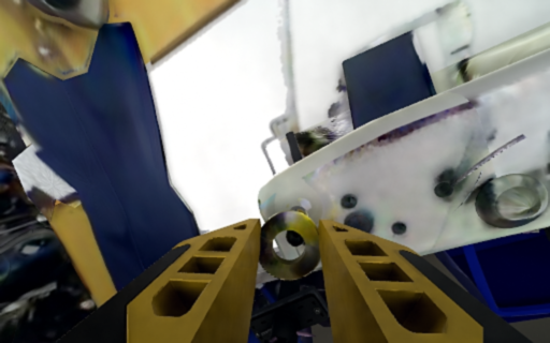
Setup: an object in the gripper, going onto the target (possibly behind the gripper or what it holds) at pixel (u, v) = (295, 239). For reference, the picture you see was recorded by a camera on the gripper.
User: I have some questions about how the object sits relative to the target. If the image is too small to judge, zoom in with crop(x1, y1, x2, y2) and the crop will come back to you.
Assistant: crop(250, 180, 360, 290)
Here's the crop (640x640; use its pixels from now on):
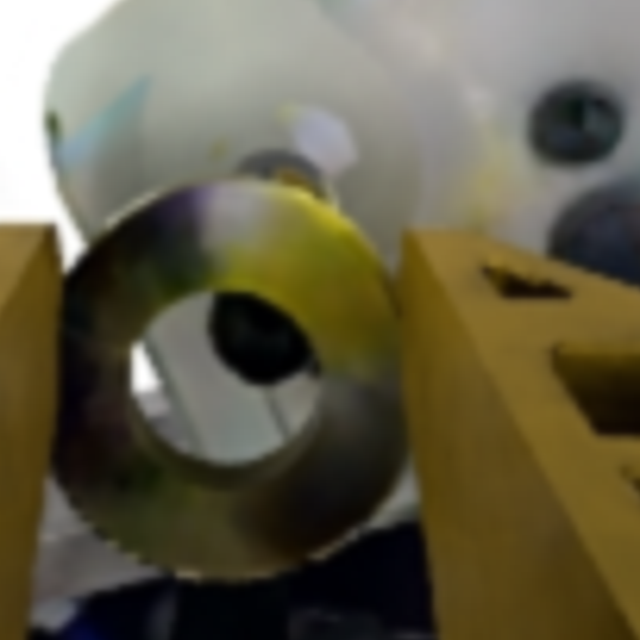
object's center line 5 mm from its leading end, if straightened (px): [215, 396]
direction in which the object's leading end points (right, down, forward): [0.09, 0.01, 1.00]
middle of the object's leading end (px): [221, 364]
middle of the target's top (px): [263, 341]
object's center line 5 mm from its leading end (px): [220, 386]

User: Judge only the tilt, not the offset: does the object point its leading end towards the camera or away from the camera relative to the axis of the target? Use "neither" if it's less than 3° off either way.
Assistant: away

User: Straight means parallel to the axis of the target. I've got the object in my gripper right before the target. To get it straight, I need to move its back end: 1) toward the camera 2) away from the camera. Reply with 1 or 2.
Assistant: 2
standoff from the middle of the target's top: 4.7 mm
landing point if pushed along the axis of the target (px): [226, 337]
